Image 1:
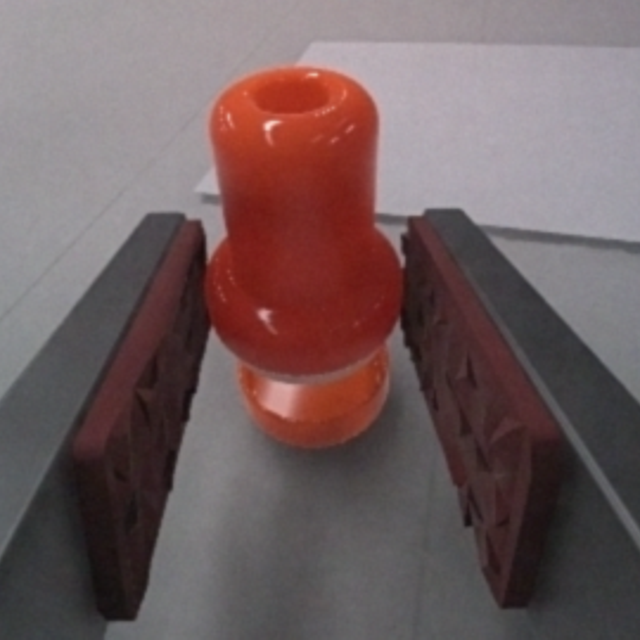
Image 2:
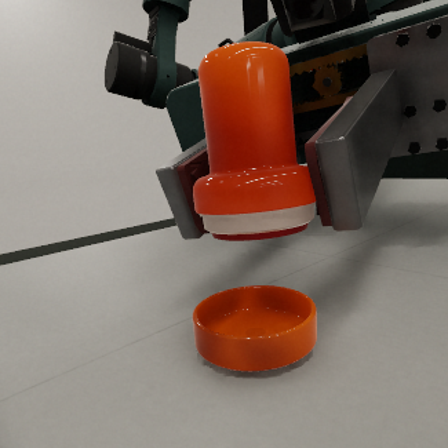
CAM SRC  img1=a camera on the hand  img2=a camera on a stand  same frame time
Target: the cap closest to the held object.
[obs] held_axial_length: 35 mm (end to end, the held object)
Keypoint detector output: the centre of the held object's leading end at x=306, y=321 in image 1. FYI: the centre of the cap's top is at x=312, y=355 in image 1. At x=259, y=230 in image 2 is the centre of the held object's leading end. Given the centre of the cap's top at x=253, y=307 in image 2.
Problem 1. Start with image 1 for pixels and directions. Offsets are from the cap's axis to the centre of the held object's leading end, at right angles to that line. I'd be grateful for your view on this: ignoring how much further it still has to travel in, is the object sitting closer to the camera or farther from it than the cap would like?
closer

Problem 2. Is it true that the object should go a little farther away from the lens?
Yes

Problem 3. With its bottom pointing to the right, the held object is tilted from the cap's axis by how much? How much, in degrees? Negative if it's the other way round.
-3

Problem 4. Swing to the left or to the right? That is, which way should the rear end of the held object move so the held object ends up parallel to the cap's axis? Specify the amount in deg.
3 degrees left

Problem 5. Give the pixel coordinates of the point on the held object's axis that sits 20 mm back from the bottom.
x=299, y=211

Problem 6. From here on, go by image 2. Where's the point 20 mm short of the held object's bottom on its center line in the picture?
x=249, y=133

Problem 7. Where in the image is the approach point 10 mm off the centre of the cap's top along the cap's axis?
x=250, y=260

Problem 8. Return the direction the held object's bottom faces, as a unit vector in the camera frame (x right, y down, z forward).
[0.11, 0.98, 0.17]

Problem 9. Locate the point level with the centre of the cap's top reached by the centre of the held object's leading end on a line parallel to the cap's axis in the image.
x=264, y=296

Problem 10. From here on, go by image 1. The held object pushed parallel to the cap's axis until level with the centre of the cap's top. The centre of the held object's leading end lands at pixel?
x=315, y=384

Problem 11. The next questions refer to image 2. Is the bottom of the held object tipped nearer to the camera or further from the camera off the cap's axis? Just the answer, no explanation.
Nearer

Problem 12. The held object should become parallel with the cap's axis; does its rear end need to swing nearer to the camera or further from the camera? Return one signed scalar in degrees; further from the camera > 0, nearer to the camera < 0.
-3

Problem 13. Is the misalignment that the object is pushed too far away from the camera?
Yes

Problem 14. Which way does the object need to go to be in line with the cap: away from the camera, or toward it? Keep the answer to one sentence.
It needs to go toward the camera.
